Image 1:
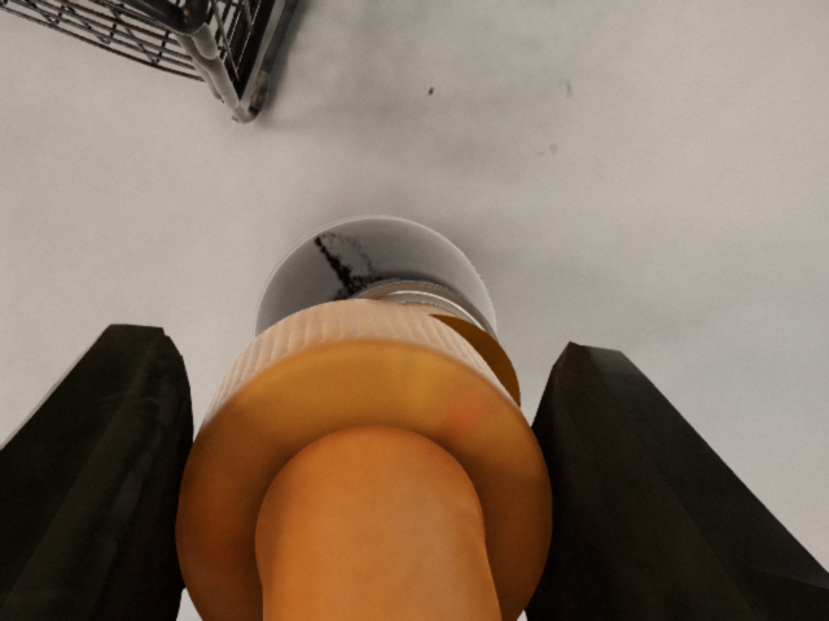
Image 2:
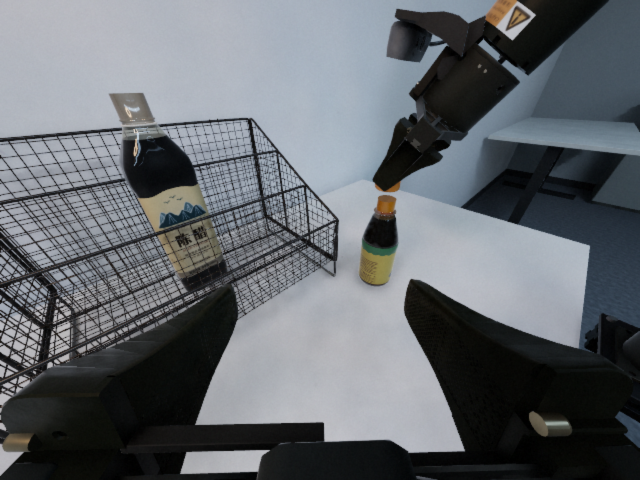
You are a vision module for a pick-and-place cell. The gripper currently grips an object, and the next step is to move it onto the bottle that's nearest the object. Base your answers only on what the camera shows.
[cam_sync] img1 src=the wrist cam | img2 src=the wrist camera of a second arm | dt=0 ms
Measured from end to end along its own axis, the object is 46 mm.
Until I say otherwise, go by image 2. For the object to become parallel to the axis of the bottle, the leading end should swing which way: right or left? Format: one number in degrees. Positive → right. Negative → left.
1.5
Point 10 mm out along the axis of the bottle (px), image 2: (388, 191)
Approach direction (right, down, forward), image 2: [0.01, 0.82, 0.57]
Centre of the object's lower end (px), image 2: (386, 187)
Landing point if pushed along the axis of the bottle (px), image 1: (346, 403)
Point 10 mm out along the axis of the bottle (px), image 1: (445, 426)
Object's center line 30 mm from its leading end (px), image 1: (380, 602)
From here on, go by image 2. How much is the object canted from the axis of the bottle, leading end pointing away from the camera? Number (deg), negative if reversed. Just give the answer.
2.6
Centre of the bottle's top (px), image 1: (430, 407)
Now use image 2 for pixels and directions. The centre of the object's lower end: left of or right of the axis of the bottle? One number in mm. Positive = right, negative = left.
-2.8
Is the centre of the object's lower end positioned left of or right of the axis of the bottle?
Left
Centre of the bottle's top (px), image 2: (387, 198)
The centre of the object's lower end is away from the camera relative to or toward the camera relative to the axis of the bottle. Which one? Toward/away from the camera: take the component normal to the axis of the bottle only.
Toward
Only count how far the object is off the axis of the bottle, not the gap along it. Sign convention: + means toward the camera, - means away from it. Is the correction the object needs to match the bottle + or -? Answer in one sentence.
The correction is -.
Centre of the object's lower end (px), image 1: (359, 448)
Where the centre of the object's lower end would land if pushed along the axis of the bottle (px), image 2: (384, 201)
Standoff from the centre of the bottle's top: 20.3 mm
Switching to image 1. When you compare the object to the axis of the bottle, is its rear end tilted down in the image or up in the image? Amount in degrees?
Down, 1.9 degrees
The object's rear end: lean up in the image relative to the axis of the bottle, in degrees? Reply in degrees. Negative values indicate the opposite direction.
-1.9
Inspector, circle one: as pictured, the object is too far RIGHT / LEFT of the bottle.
Left
